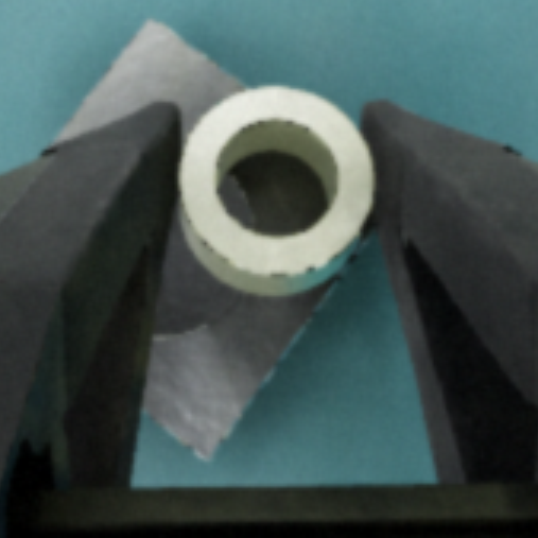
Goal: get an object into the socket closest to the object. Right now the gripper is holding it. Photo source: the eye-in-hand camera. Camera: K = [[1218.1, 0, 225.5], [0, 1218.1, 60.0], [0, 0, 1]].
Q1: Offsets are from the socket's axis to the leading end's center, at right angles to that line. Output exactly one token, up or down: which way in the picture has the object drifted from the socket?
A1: up
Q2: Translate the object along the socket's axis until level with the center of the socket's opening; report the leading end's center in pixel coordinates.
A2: (271, 206)
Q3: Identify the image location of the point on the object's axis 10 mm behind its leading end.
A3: (275, 181)
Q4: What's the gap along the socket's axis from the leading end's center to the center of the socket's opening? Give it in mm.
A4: Unclear when looking along the axis: roughly 4 to 22 mm. A look from the side would settle it.
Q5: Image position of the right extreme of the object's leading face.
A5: (364, 205)
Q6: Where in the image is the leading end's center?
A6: (271, 204)
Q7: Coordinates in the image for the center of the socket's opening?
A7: (157, 239)
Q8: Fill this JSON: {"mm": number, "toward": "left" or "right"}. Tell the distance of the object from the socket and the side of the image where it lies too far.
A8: {"mm": 16, "toward": "right"}
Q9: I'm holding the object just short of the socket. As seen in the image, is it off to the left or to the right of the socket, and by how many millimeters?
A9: To the right, 16 mm
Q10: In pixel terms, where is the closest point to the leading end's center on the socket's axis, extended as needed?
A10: (154, 238)
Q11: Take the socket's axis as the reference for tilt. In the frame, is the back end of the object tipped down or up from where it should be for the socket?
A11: up
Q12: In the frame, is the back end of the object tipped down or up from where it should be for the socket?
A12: up
